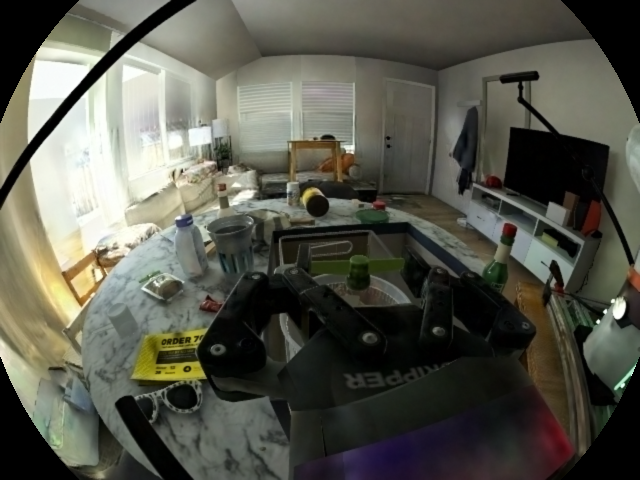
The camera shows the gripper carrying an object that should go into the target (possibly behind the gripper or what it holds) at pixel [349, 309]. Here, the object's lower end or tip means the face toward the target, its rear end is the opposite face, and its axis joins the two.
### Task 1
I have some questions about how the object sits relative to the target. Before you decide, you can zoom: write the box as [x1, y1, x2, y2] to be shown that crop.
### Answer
[220, 190, 500, 470]
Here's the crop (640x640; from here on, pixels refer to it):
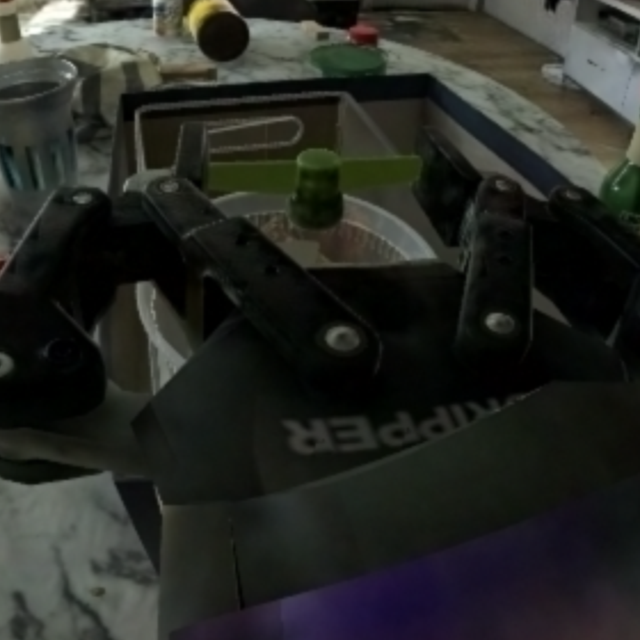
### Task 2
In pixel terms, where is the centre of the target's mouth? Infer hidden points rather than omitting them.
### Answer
[295, 272]
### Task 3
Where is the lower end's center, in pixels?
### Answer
[313, 217]
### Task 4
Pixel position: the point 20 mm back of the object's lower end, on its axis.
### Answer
[318, 163]
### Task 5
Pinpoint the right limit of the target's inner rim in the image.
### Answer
[441, 281]
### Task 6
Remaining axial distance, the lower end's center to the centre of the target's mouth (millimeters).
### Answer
35 mm
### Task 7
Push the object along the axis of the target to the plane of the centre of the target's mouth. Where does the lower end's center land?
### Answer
[305, 296]
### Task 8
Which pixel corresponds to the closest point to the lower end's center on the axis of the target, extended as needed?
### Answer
[301, 195]
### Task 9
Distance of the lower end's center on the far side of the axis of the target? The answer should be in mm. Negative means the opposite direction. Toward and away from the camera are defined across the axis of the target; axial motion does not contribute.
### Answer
-12
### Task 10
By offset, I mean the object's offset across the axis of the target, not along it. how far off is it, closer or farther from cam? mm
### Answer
closer, 12 mm
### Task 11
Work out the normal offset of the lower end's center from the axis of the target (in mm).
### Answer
13 mm
